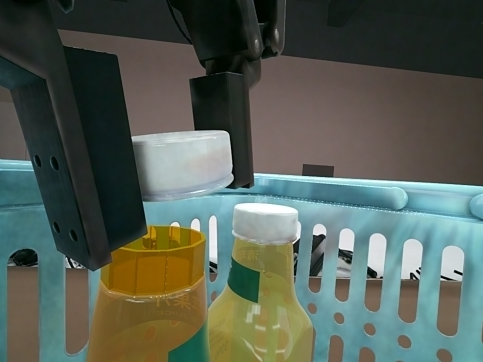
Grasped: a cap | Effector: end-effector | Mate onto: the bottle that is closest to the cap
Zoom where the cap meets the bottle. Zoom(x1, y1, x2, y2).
zoom(50, 60, 270, 280)
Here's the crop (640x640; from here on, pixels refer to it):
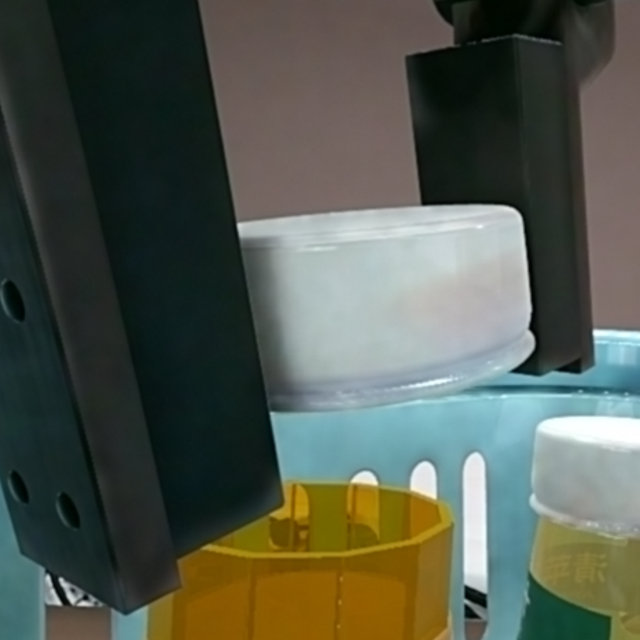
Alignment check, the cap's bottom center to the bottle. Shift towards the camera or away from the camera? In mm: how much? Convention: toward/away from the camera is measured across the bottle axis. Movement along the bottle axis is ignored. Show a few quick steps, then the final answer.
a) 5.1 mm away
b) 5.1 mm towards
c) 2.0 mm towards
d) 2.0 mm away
Bottom at [375, 359], bottle at [314, 512]
Gap along the axis ≈ 18.4 mm
Pushed straight on, it lands at [367, 507]
Its miss has a component of 4.3 px away from the camera
Scale that way ≈ 2.18 px/mm
Offset = 4.3 / 2.18 = 2.0 mm
Answer: c
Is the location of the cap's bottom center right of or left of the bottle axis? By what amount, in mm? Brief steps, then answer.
Bottom at [375, 359], bottle at [314, 512]
Gap along the axis ≈ 18.4 mm
Pushed straight on, it lands at [367, 507]
Its miss has a component of 52.6 px right
Scale that way ≈ 8.65 px/mm
Offset = 52.6 / 8.65 = 6.1 mm
Answer: Right, 6.1 mm
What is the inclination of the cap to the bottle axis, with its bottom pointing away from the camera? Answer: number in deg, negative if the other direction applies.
11
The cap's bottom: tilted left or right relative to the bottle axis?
Right
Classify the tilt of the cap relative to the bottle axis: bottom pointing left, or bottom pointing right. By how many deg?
Right, 11°
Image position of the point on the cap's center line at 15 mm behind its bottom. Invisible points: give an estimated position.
[359, 236]
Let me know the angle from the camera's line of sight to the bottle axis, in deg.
75°
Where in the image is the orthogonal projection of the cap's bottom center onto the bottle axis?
[323, 357]
